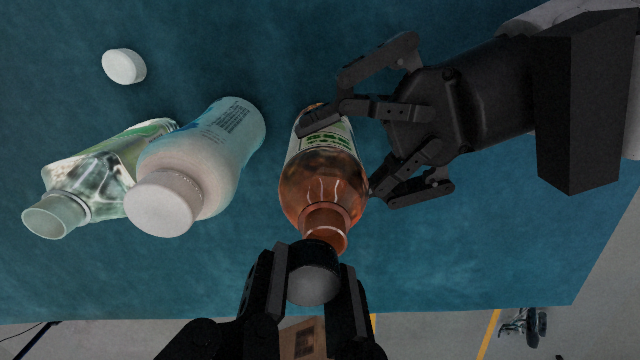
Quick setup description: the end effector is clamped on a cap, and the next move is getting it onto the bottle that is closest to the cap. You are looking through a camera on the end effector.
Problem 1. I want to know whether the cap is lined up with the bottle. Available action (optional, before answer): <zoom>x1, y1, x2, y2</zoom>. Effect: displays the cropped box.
<zoom>230, 180, 370, 320</zoom>
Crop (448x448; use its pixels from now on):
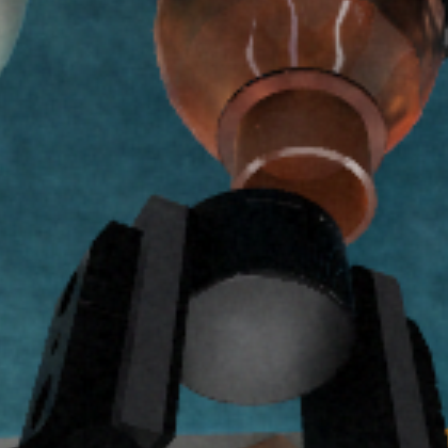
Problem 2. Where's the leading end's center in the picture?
(254, 256)
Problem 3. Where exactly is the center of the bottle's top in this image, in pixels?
(303, 204)
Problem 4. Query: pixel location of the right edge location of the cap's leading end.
(345, 253)
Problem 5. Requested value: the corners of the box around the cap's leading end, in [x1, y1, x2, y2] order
[163, 186, 345, 318]
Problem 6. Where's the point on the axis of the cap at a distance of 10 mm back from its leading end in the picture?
(256, 305)
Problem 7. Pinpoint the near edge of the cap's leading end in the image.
(254, 186)
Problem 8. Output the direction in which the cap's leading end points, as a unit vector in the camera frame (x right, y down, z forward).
[-0.06, -0.48, 0.87]
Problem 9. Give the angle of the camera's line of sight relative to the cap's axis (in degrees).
46
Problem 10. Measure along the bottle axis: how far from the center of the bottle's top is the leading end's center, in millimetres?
8 mm
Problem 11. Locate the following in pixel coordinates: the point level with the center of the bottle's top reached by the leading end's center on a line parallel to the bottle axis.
(256, 218)
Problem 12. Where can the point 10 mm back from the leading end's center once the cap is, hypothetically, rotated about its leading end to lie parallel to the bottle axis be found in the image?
(252, 305)
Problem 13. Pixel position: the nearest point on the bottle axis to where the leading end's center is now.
(303, 241)
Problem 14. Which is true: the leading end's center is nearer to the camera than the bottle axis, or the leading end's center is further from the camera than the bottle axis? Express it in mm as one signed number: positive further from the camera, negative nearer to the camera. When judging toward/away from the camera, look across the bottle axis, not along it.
4
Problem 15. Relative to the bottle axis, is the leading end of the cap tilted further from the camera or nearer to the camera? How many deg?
1° further
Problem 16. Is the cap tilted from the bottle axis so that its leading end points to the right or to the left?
left
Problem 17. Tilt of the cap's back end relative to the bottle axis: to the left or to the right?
right
